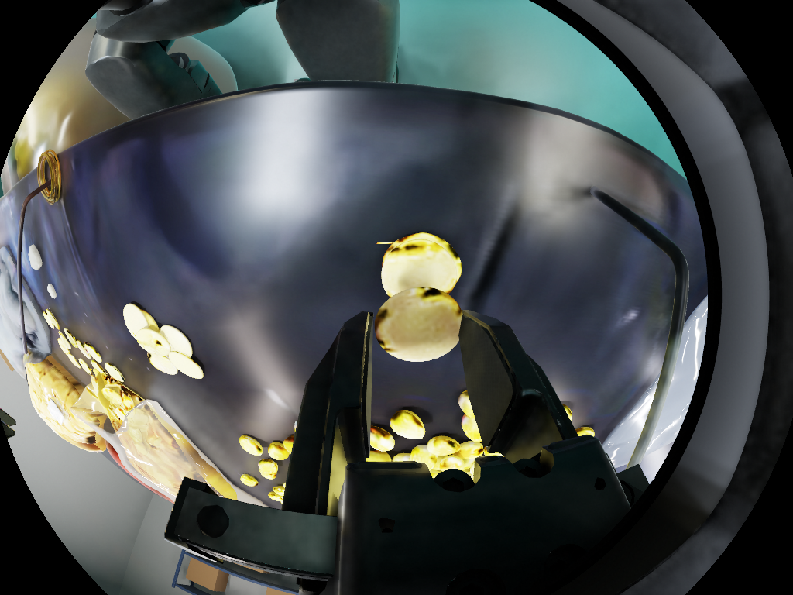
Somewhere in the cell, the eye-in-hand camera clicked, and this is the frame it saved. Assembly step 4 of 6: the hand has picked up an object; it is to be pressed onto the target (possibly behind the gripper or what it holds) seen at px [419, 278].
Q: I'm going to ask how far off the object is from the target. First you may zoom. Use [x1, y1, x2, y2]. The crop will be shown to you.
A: [320, 210, 520, 410]
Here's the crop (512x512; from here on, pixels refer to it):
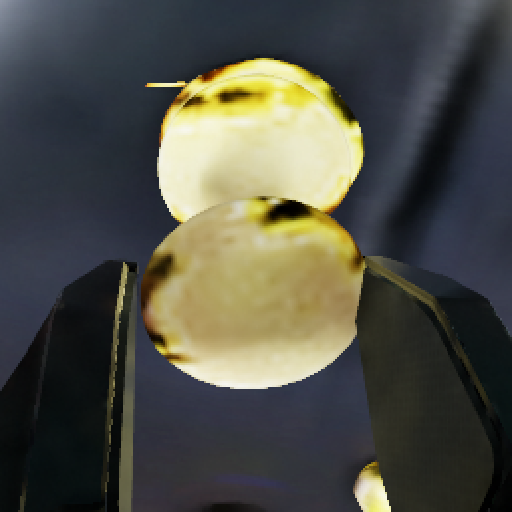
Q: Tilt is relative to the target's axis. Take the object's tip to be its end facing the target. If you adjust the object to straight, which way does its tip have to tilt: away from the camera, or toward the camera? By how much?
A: Toward the camera, 7 degrees
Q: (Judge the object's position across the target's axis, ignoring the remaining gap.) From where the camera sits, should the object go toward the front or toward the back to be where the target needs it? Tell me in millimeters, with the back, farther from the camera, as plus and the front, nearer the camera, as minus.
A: -6.1 mm
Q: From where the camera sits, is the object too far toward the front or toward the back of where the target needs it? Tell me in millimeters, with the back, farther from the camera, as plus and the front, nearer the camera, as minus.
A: +6.1 mm
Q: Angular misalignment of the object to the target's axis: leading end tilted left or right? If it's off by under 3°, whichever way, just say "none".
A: none
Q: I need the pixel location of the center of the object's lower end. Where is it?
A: (257, 294)
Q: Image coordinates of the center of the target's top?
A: (254, 175)
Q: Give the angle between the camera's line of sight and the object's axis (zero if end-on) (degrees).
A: 32
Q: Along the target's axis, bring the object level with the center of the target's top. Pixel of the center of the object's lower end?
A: (253, 204)
